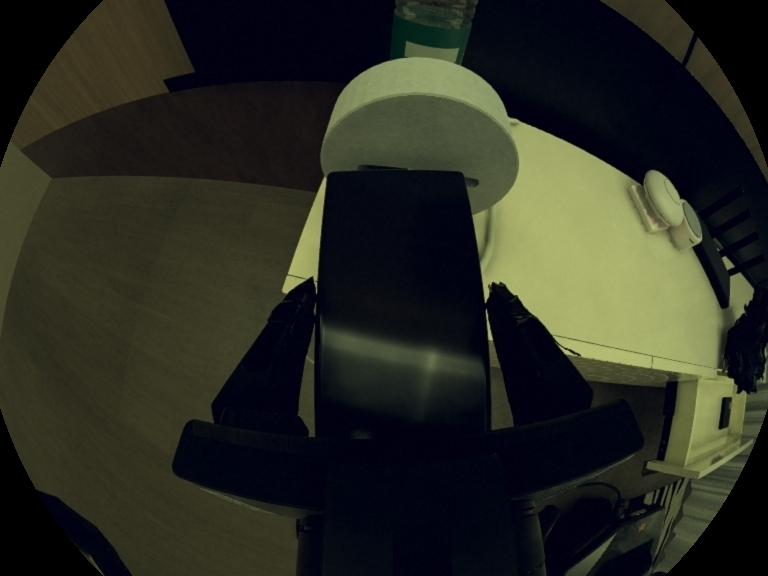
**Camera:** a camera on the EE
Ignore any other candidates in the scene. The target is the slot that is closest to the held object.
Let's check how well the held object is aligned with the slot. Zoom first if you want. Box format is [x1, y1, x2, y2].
[200, 60, 600, 460]
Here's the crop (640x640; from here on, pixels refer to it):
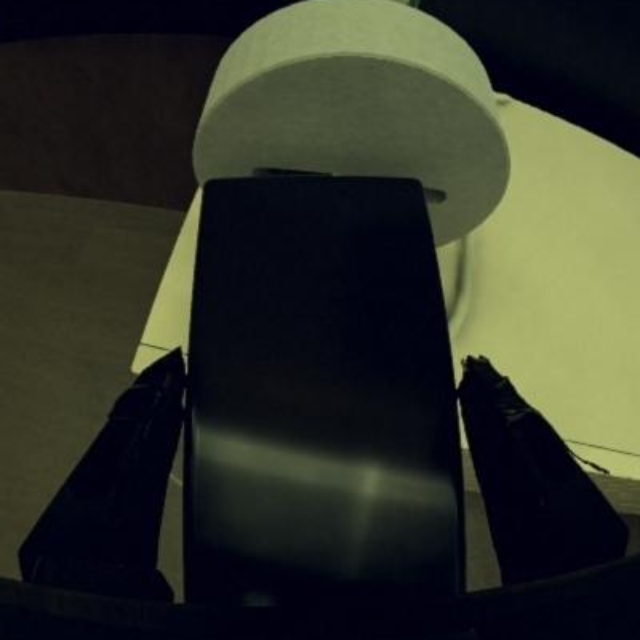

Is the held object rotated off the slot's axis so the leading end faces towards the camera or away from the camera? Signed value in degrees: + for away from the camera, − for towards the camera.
1.0

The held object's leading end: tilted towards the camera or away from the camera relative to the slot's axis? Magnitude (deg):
1.0° away

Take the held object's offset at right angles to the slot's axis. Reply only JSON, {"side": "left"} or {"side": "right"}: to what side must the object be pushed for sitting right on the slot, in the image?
{"side": "right"}

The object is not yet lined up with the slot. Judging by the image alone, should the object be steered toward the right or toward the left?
Toward the right

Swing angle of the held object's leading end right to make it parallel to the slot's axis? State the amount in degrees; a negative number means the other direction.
5.8

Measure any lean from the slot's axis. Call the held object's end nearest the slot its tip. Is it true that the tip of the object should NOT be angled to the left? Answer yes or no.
yes

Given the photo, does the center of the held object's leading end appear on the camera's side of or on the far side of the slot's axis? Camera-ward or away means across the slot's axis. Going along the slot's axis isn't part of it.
Camera's side

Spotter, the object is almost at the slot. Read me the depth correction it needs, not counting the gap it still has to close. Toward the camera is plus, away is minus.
-16.0 mm

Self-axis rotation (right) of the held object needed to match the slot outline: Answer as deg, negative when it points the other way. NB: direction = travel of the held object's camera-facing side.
3.0

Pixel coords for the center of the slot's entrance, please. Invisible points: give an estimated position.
x=351, y=183

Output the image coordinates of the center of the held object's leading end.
x=313, y=178

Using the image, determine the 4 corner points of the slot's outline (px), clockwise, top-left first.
x=250, y=166, x=449, y=192, x=442, y=205, x=251, y=181

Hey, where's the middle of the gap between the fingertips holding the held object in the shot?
x=322, y=362

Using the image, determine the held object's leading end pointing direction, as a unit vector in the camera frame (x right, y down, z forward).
[-0.02, -0.96, 0.29]

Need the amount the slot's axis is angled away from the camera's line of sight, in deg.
50.4

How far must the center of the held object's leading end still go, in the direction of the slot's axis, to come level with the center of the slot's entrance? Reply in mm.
11.6 mm

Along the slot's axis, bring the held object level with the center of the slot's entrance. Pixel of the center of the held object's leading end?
x=315, y=154
